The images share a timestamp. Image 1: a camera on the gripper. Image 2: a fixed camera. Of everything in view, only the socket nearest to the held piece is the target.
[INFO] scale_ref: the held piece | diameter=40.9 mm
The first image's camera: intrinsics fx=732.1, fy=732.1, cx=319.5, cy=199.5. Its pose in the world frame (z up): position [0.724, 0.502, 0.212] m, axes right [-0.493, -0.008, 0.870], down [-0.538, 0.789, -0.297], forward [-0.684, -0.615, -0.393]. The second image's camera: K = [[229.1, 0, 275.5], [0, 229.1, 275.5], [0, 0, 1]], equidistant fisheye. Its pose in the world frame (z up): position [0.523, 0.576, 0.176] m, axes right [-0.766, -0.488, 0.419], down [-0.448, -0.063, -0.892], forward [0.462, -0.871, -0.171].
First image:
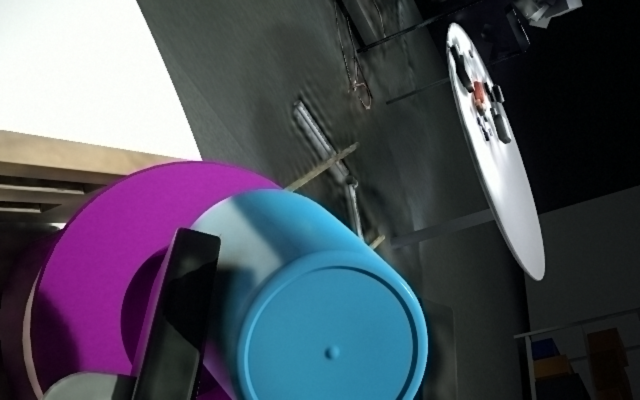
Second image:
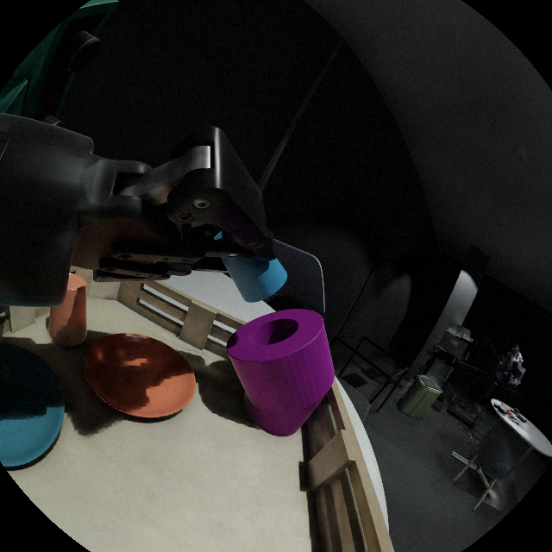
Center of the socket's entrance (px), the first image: (206, 319)
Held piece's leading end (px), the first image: (266, 283)
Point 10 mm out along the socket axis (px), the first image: (216, 316)
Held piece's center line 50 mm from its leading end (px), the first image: (327, 347)
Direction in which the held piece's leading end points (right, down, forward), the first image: [-0.25, -0.08, 0.96]
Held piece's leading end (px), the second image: (264, 285)
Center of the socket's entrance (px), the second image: (273, 330)
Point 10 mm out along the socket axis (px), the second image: (270, 320)
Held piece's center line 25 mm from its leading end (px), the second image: (249, 260)
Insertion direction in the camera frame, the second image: [0.28, 0.93, 0.22]
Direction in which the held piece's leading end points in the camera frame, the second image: [0.45, 0.77, 0.44]
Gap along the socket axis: 39.1 mm
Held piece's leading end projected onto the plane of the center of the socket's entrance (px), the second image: (278, 327)
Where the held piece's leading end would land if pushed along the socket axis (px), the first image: (217, 298)
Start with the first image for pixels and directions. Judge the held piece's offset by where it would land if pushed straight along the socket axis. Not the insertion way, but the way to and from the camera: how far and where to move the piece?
4.1 mm closer to the camera
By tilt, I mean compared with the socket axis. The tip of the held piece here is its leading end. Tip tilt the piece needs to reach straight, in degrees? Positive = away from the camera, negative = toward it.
-12°
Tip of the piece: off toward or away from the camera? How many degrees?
Away, 12°
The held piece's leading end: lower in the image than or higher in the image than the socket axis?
Higher
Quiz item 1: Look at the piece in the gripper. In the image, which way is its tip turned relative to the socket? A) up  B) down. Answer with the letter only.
A
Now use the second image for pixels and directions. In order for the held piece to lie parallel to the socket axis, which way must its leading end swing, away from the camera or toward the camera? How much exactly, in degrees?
Toward, 13°
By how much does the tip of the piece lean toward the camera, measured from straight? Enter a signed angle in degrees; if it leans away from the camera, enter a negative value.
-13°
